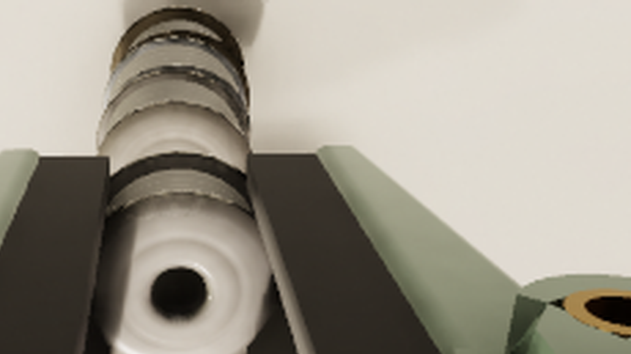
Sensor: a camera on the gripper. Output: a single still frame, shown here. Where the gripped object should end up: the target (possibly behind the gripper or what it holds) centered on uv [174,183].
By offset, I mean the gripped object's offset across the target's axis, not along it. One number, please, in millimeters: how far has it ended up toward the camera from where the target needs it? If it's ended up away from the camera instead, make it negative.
+4 mm

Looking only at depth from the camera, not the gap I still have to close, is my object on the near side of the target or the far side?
It's on the near side.

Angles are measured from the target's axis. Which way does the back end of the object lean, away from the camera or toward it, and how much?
Toward the camera, 4 degrees.

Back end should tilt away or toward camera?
away

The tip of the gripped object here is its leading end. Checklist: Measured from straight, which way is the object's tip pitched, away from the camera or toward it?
The tip is pitched 4° away from the camera.
